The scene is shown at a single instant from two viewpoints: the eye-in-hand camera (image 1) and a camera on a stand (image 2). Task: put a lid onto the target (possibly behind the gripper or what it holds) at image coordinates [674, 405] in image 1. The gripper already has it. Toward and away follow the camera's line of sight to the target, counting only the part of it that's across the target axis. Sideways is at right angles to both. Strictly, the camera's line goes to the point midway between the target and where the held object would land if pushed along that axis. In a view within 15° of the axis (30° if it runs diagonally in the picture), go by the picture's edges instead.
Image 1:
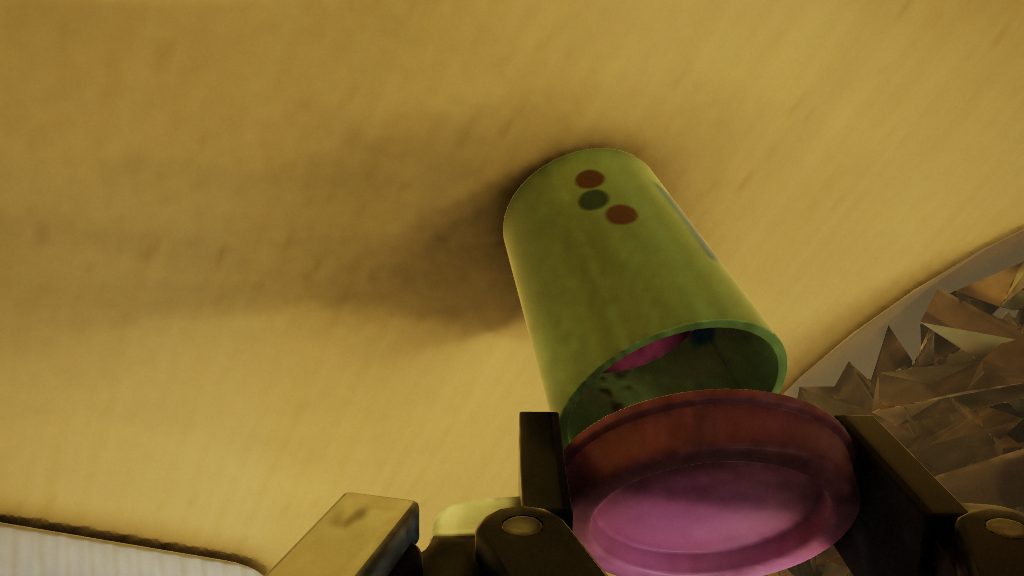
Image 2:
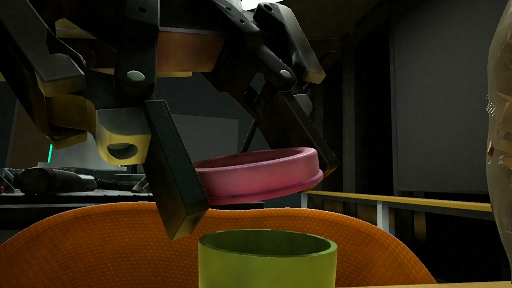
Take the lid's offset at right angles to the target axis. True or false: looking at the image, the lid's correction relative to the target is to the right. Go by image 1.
True
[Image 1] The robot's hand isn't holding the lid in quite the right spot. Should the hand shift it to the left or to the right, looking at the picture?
It should shift it to the right.
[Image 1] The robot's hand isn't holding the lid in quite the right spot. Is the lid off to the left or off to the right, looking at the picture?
It's off to the left.
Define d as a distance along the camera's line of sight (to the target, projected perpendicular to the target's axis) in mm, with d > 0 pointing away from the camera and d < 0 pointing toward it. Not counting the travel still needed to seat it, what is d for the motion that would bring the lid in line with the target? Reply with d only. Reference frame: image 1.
6.3
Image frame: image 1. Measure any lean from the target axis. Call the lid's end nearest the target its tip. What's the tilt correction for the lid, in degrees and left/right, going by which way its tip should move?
15° left
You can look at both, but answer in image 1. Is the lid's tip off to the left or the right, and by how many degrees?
The right, 15°
